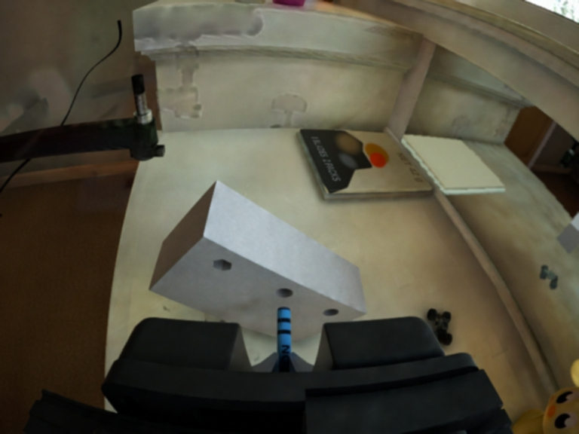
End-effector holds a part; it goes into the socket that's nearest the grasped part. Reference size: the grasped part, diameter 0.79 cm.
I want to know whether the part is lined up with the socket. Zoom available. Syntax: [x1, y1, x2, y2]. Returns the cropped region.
[230, 260, 330, 360]
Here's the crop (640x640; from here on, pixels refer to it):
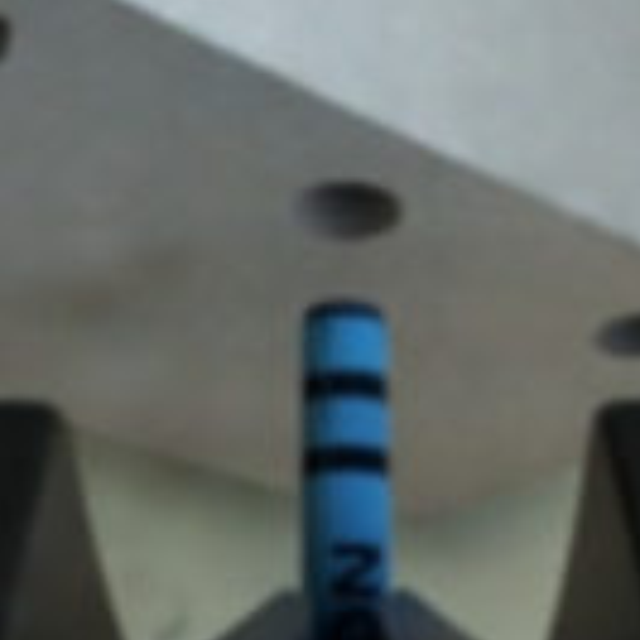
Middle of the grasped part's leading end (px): [343, 310]
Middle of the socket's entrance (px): [343, 212]
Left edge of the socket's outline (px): [283, 212]
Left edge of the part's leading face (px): [303, 311]
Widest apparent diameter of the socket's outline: 121 px
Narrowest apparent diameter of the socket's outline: 58 px
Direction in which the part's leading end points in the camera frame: [-0.01, -0.81, 0.59]
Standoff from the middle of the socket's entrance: 10.8 mm
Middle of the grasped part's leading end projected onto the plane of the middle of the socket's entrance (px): [342, 210]
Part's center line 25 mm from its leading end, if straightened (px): [346, 563]
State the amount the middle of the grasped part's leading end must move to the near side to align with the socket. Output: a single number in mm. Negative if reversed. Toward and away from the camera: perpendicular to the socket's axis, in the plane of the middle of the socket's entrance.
-0.3
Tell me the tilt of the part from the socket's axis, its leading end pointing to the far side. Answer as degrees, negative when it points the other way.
-8
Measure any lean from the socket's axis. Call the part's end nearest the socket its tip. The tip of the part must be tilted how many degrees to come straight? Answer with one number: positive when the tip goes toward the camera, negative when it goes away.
-8°
